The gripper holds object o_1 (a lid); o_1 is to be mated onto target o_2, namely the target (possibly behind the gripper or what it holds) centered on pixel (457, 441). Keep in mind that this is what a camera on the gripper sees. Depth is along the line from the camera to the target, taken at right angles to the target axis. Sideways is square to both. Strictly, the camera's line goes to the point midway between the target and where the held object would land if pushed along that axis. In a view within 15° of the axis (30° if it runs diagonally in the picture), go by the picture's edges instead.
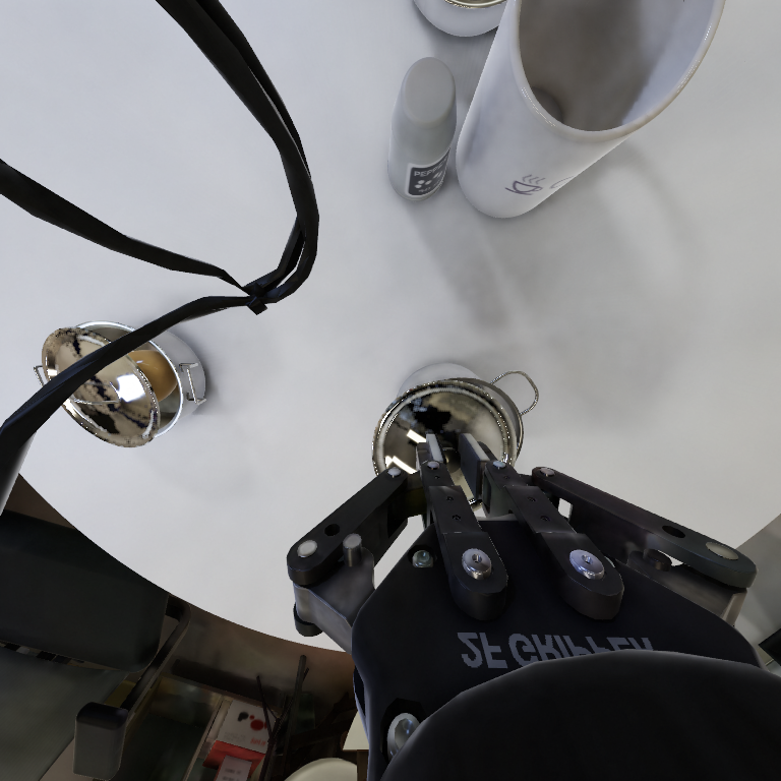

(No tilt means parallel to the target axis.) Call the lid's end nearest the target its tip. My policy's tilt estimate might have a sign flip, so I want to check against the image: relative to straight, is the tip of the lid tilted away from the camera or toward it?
The tip is tilted away from the camera.
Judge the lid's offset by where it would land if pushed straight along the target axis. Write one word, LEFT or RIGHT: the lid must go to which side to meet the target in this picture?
RIGHT
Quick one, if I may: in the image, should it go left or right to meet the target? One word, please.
right
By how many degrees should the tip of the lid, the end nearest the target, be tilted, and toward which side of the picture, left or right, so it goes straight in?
4° to the right
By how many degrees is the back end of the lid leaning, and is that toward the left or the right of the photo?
4°, toward the right.
